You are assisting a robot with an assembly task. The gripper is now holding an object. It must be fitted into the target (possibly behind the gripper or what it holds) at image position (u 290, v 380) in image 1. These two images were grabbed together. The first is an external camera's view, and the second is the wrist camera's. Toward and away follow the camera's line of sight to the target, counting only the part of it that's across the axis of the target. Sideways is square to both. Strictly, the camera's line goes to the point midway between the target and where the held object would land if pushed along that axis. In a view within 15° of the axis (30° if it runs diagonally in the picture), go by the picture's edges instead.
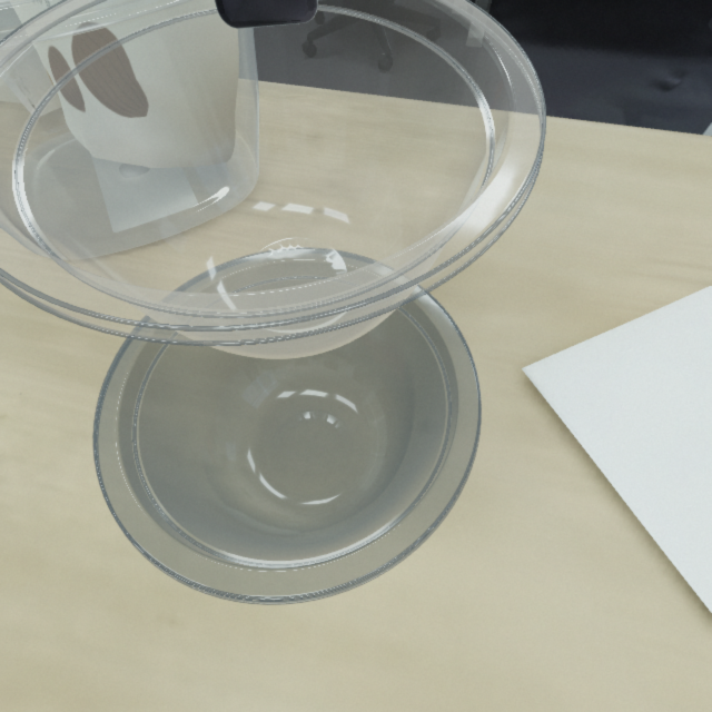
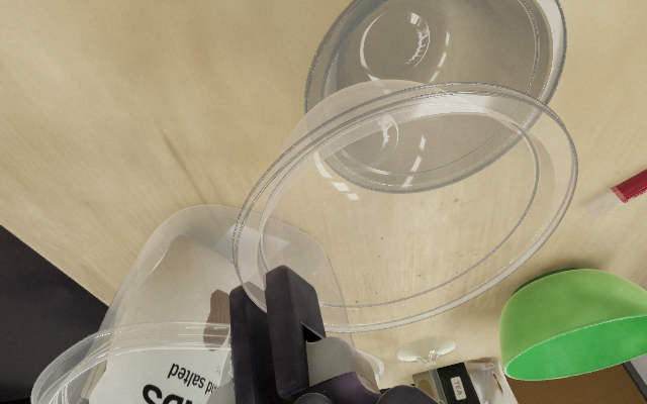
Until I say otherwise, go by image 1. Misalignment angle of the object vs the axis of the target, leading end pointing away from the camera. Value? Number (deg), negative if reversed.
5
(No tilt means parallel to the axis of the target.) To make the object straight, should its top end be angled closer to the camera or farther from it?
It should be angled farther from the camera.
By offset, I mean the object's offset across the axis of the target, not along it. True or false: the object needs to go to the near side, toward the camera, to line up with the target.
True
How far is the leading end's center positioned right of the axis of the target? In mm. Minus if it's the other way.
8
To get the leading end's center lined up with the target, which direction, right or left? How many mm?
left, 8 mm
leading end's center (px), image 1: [295, 278]
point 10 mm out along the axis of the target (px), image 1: [284, 360]
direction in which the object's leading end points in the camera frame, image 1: [0.00, 0.44, 0.90]
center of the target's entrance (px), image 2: [432, 104]
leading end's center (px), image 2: [359, 143]
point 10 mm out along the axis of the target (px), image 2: [441, 118]
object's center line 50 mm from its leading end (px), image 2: [403, 239]
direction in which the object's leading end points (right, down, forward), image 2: [-0.19, -0.68, 0.71]
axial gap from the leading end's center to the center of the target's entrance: 4 mm
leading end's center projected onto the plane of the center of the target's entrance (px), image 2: [357, 137]
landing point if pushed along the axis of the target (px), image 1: [297, 288]
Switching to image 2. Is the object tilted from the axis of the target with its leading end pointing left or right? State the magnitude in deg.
left, 5°
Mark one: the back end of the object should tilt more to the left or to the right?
left
